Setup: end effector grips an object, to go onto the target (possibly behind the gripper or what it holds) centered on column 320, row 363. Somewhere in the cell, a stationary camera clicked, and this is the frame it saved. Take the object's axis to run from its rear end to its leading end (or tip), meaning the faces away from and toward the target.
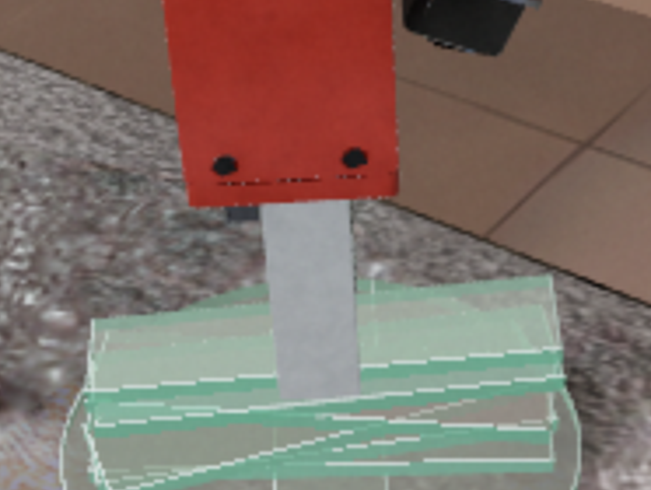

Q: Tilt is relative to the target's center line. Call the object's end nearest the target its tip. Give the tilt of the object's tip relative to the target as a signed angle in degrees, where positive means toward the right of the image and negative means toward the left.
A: +4°
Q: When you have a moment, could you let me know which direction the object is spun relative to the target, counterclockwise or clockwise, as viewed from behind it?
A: Clockwise
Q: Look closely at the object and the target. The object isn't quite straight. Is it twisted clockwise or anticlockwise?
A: clockwise
